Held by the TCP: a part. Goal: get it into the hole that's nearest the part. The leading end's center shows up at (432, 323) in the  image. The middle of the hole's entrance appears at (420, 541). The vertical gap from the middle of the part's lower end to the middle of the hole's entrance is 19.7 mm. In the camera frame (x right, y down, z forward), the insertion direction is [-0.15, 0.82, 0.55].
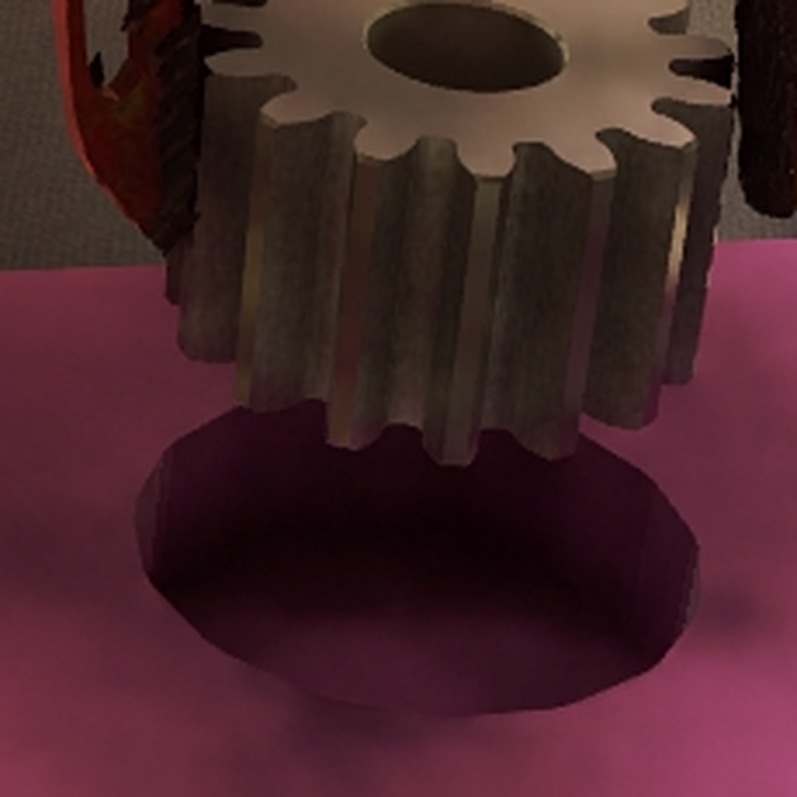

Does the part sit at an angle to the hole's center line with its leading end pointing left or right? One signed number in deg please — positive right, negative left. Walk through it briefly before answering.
Leading end at (432, 323)
20 mm back along its center line: (459, 100)
If it were straight, that would be at (464, 102)
The difference has a component of 5.3 px left
At about 13.07 px/mm, that's 5.3 / 13.07 = 0.4 mm
Its upper end leans asin(0.4 / 20) = 1° that way, so its leading end points right
Answer: 1
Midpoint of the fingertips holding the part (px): (458, 223)
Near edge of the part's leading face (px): (411, 465)
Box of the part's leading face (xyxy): [167, 194, 694, 469]
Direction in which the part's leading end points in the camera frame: [-0.13, 0.83, 0.53]
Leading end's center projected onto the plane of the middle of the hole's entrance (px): (403, 527)
